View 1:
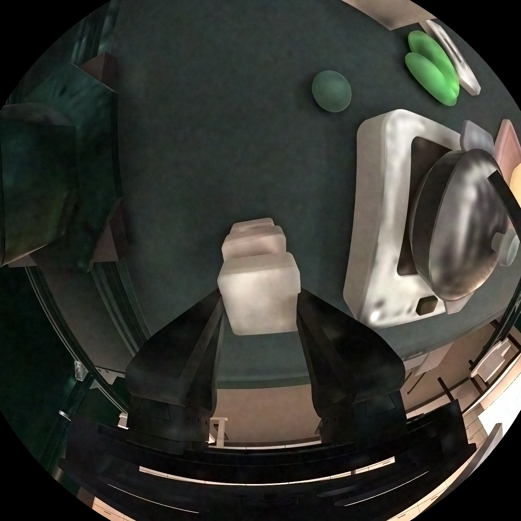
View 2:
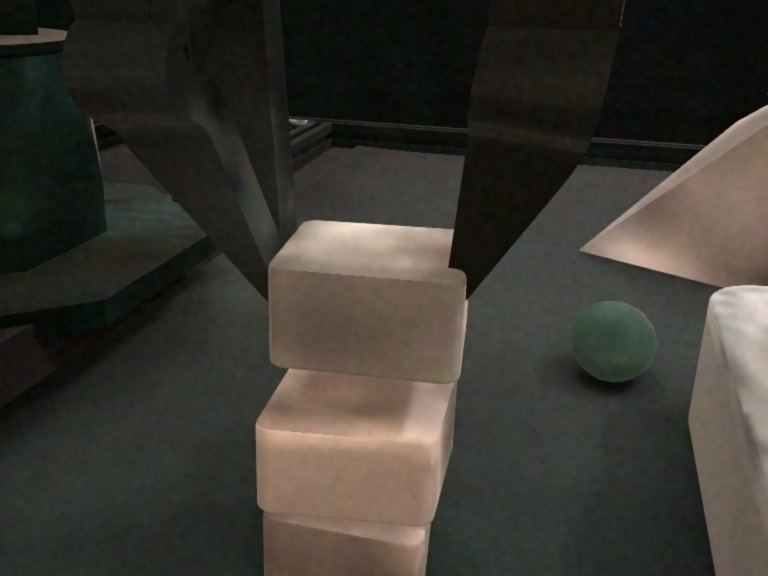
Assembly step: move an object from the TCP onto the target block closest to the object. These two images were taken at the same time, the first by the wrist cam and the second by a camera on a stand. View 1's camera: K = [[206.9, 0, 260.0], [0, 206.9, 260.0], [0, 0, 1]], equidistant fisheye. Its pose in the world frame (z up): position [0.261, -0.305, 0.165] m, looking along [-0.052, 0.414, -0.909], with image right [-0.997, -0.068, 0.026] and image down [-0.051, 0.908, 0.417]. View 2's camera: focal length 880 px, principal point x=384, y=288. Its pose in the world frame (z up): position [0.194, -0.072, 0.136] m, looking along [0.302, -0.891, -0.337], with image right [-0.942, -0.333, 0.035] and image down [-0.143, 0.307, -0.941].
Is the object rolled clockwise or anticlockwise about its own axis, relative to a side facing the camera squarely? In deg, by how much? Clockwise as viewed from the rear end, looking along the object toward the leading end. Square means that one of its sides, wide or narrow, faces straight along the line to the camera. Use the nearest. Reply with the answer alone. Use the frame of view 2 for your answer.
7° clockwise

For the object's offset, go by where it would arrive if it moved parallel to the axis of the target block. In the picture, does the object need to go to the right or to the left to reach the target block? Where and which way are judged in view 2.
It needs to go to the left.

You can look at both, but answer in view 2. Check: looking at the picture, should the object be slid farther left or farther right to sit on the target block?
Farther left

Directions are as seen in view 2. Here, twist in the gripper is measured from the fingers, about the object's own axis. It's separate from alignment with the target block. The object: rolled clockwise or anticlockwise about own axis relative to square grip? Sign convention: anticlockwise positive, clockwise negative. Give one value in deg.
7

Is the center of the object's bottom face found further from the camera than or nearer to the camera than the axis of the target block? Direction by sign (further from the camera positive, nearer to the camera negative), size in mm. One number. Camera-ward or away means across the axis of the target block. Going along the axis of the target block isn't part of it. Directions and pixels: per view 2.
-6.0

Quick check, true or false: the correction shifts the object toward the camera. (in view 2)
False

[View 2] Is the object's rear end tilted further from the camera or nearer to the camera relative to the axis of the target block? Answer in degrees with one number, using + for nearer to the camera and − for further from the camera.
-2
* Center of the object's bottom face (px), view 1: x=262, y=286
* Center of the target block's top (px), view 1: x=256, y=266
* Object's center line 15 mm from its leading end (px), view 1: x=262, y=300
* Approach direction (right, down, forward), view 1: [-0.03, -0.42, 0.91]
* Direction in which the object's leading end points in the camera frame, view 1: [-0.01, -0.39, 0.92]
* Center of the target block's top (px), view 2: x=363, y=391
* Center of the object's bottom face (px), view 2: x=372, y=341
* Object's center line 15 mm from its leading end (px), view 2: x=374, y=276
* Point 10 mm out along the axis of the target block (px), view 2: x=364, y=352
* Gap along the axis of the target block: 15.2 mm
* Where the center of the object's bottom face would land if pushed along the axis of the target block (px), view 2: x=370, y=403
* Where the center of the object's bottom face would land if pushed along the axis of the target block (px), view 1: x=261, y=274

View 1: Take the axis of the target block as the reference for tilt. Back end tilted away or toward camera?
toward
